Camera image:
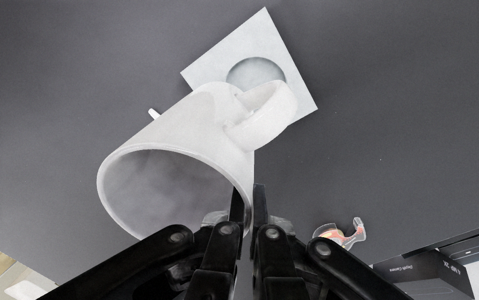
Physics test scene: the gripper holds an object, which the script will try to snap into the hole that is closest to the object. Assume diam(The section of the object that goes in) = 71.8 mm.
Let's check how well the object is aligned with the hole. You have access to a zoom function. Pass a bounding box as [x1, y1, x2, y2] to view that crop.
[70, 30, 330, 290]
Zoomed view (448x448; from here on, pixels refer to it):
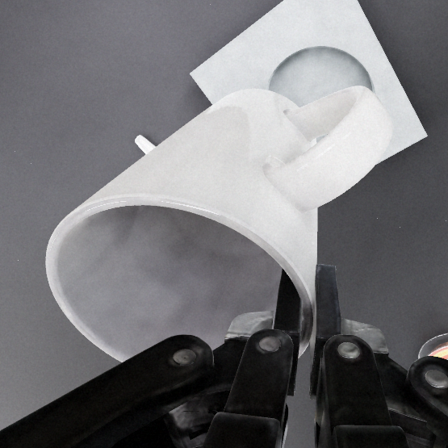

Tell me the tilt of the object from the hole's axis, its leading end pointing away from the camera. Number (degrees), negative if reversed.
-5.7

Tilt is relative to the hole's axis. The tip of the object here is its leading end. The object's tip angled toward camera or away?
toward

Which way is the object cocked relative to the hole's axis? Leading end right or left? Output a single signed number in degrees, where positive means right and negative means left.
+1.4

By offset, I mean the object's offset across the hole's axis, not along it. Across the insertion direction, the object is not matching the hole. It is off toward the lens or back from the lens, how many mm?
Back from the lens, 25.1 mm.

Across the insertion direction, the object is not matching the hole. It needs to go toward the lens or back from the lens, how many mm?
Toward the lens, 25.1 mm.

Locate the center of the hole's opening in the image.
[319, 106]

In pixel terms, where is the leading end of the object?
[259, 145]

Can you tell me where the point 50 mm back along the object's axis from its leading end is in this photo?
[239, 187]

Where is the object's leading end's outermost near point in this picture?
[273, 90]

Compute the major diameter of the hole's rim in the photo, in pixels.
114 px

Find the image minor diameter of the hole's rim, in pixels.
111 px

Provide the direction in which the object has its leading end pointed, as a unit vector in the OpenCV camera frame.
[0.13, -0.54, 0.83]

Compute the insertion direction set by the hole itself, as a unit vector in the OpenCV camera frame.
[0.08, -0.47, 0.88]

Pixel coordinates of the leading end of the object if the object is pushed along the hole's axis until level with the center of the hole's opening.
[267, 129]

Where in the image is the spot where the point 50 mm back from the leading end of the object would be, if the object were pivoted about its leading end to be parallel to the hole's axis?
[243, 179]
